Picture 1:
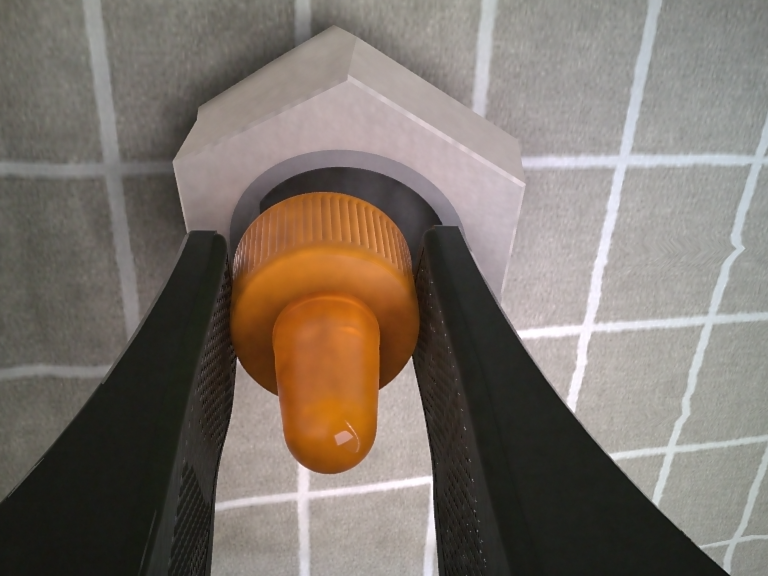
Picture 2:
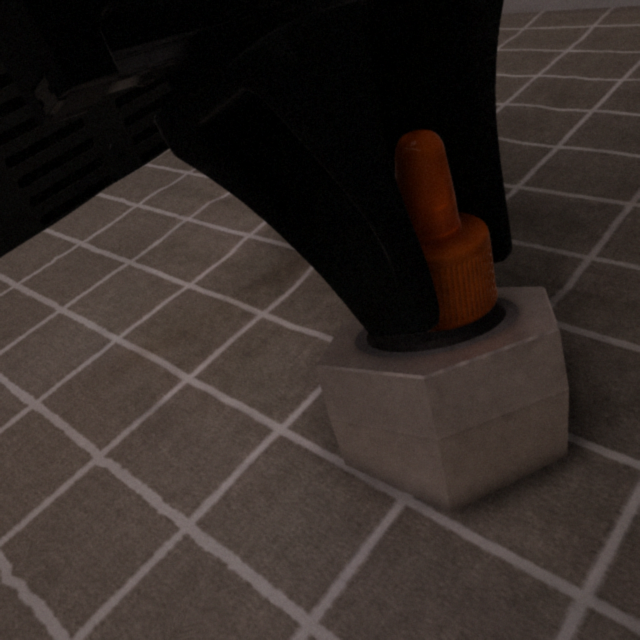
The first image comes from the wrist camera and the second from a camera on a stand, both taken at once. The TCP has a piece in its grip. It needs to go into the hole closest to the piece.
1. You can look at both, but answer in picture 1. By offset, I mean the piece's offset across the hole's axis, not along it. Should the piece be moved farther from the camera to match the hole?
No
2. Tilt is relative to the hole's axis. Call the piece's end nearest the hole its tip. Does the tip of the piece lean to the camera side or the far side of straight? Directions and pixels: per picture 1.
It leans to the far side, by 13.7°.
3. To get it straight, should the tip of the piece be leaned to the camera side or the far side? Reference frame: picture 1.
Lean it 13.7° to the camera side.
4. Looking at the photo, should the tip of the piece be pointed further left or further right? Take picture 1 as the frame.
It should be pointed further right.
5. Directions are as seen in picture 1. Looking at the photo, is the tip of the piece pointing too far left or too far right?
It's pointing too far left.
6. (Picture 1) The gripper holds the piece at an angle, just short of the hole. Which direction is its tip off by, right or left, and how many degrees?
Left, 7.1 degrees
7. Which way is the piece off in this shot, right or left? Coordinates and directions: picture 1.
It's off to the left.
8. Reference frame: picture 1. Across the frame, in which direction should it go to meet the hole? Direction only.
right
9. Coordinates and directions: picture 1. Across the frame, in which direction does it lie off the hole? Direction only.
left
